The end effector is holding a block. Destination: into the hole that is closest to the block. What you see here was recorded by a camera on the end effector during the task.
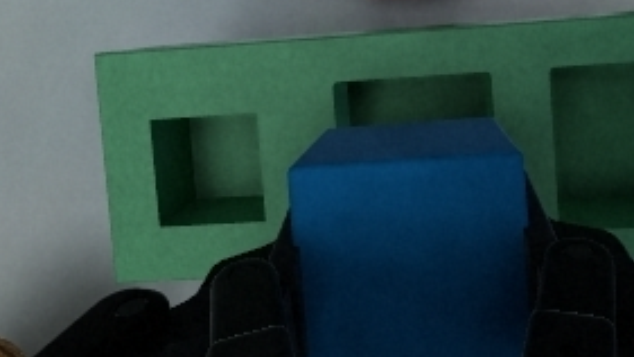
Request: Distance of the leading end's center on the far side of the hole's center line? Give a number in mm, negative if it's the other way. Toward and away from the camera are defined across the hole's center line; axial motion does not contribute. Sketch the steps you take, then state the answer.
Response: Leading end at (415, 209), hole at (416, 158)
Gap along the axis ≈ 16.0 mm
Pushed straight in, it lands at (417, 192)
Its miss has a component of 33.7 px to the far side
Scale that way ≈ 3.15 px/mm
Offset = 33.7 / 3.15 = 10.7 mm
Answer: 10.7
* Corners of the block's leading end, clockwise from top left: (324, 127), (494, 115), (507, 290), (338, 300)
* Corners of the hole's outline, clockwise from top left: (332, 82), (491, 71), (502, 234), (344, 242)
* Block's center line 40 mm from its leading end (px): (413, 264)
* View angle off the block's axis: 17 deg
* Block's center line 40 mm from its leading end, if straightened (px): (410, 269)
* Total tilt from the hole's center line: 2 deg
